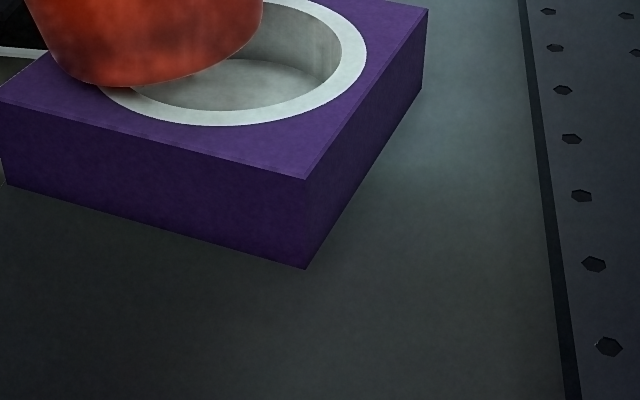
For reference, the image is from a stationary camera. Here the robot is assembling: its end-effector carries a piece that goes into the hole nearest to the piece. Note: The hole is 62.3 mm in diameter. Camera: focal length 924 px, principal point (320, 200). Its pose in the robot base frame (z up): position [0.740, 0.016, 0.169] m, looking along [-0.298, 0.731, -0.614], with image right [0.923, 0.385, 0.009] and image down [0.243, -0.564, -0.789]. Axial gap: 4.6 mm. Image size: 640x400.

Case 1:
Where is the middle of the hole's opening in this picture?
(228, 50)

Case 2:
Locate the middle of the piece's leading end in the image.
(160, 35)

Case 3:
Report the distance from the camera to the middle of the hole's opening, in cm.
25.8 cm

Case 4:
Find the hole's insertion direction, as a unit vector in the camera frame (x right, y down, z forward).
[-0.01, 0.79, 0.61]

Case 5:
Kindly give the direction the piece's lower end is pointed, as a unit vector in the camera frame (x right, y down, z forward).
[0.14, 0.79, 0.60]

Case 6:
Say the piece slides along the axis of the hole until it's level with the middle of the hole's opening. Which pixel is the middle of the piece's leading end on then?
(162, 50)

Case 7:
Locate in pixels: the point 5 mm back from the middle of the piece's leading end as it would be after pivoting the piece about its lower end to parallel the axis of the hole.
(158, 18)

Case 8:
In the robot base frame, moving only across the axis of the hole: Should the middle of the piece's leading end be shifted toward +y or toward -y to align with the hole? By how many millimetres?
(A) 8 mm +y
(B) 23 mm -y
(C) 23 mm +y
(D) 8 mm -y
A

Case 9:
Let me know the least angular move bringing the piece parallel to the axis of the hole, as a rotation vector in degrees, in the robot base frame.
[-3, 8, 0]

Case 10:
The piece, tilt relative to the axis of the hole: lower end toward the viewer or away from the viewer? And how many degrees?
toward, 2 degrees

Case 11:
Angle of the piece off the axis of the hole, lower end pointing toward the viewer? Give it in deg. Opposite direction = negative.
+2

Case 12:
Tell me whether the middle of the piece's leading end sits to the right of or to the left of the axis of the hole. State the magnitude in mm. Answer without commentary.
left, 18 mm

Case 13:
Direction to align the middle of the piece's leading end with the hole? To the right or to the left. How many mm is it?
right, 18 mm

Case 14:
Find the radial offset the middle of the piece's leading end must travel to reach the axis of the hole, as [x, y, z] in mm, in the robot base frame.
[16.5, 7.5, 0.0]

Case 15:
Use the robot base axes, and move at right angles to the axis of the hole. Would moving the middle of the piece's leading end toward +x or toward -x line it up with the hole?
+x

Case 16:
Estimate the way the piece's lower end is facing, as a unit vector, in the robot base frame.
[0.14, 0.05, -0.99]

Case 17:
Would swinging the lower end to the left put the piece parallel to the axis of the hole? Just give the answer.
yes

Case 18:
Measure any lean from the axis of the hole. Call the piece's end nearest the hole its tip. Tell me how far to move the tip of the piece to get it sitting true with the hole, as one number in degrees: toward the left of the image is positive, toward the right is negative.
8°
